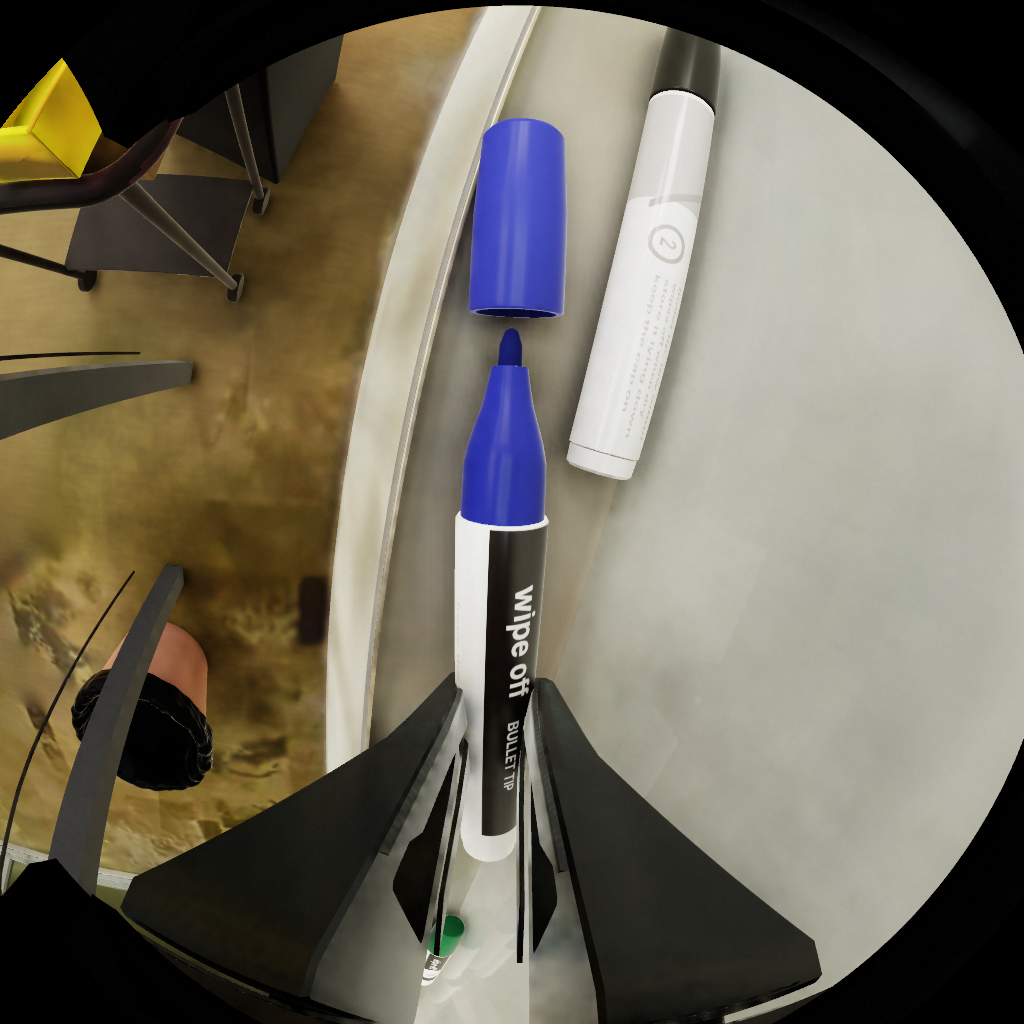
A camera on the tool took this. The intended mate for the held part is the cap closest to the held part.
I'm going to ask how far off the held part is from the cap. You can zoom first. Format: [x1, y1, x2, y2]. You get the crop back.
[400, 260, 650, 510]
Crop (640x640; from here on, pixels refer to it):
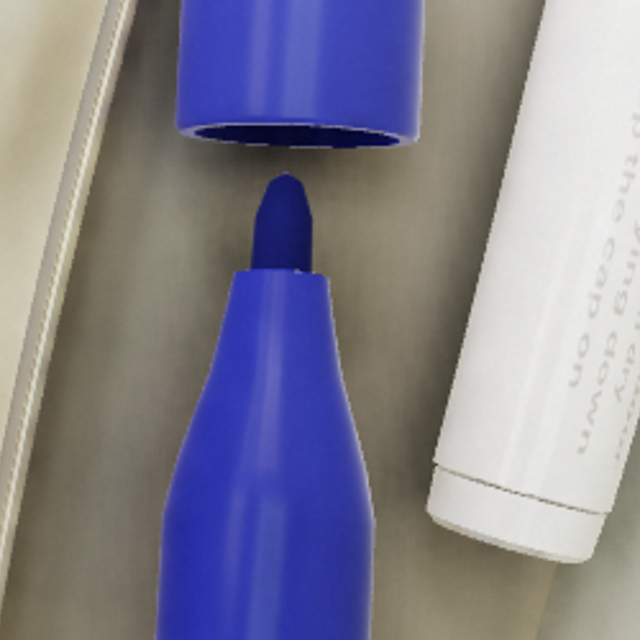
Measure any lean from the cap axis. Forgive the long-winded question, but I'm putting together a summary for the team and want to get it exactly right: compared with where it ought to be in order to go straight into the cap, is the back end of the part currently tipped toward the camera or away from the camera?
Toward
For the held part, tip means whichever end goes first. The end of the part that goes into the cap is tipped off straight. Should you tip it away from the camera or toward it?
toward
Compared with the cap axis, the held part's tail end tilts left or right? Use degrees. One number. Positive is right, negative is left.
0
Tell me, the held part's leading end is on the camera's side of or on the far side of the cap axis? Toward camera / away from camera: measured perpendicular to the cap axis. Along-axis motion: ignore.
Camera's side
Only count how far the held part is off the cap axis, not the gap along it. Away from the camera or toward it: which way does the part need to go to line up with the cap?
away
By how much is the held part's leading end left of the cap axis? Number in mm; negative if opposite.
0.7
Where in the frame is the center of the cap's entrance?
(297, 135)
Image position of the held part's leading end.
(286, 170)
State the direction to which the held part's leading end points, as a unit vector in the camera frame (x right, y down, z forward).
[0.05, -0.97, -0.23]
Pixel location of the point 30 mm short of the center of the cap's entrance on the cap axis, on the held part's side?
(280, 524)
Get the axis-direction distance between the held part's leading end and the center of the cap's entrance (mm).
3.1
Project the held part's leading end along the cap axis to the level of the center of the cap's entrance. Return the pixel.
(288, 128)
